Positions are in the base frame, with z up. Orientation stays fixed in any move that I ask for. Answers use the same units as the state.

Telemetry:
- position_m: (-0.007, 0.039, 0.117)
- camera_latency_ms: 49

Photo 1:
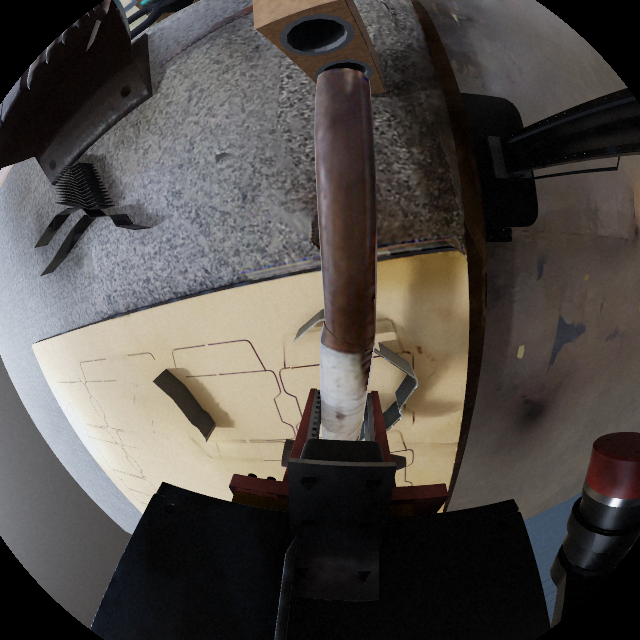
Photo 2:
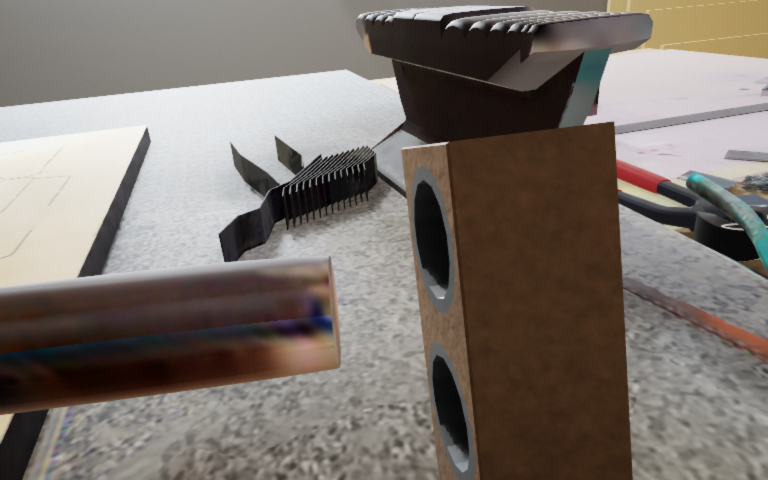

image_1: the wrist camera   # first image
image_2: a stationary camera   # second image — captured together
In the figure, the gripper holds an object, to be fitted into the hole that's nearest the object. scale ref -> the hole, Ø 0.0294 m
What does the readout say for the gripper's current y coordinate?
0.039
